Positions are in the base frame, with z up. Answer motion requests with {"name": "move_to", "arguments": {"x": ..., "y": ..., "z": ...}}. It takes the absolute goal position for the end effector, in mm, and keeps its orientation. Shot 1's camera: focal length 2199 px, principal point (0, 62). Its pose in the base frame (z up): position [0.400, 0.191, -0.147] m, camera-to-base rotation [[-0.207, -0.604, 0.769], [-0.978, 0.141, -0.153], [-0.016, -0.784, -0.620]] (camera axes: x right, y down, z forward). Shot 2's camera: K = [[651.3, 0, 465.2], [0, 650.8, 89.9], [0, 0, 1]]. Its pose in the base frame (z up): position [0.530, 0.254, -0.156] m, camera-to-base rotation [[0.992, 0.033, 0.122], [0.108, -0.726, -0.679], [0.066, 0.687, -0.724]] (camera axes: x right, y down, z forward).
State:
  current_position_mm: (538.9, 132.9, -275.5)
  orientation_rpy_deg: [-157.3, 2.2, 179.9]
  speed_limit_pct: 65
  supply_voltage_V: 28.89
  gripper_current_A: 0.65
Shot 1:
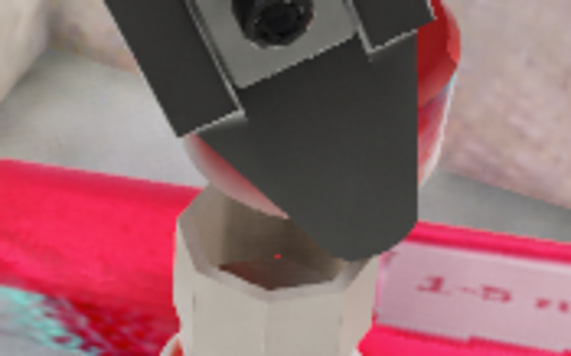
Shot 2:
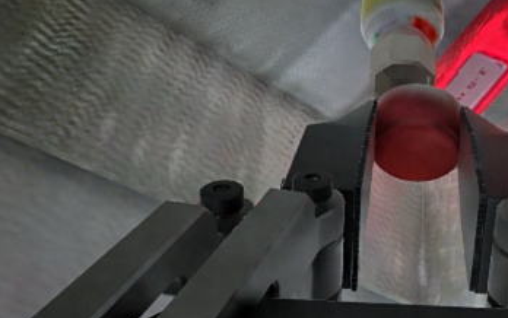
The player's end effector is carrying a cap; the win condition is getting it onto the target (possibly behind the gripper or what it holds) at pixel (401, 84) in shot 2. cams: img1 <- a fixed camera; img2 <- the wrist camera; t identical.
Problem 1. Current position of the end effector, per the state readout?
(538.9, 132.9, -275.5)

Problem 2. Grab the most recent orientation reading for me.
[-157.3, 2.2, 179.9]

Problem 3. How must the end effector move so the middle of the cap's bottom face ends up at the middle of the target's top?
{"name": "move_to", "arguments": {"x": 534.4, "y": 136.7, "z": -282.7}}
